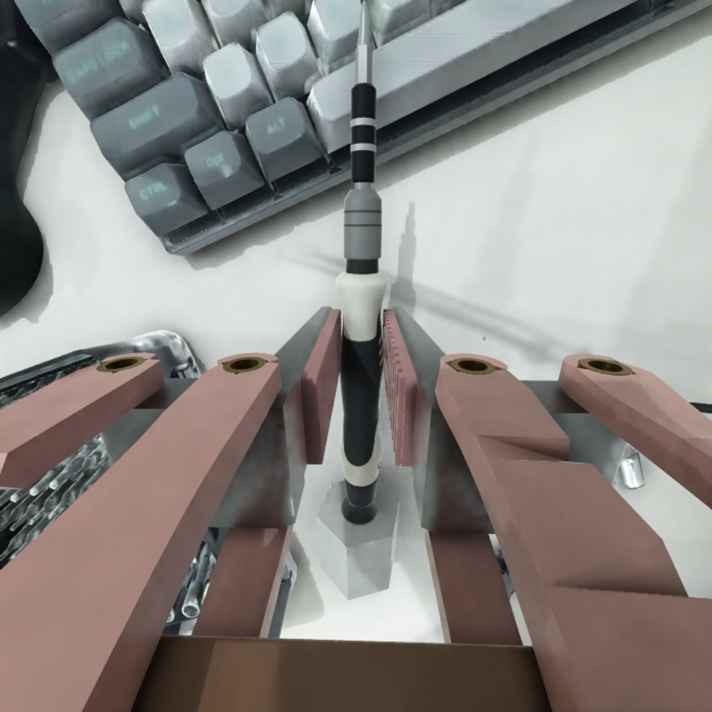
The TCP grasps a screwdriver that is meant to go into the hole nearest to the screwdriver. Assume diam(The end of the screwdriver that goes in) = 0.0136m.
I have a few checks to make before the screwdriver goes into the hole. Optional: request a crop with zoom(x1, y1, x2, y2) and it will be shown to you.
zoom(280, 420, 430, 570)
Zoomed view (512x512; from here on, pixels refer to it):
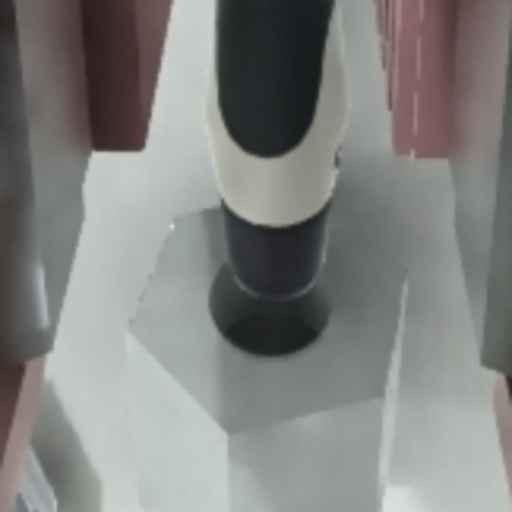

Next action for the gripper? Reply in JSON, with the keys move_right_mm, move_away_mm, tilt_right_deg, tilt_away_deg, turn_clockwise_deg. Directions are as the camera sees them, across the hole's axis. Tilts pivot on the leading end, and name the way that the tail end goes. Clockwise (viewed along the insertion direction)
{"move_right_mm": -0.5, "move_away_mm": 0.5, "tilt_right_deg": 0, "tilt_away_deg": -4, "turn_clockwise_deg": 0}

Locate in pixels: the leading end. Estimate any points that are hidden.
[275, 275]

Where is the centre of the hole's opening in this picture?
[270, 297]

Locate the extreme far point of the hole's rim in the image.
[271, 244]

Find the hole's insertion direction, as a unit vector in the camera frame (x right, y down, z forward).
[0.00, 0.90, 0.44]

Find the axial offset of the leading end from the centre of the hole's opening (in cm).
0.5 cm

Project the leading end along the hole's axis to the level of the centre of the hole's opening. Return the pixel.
[274, 301]
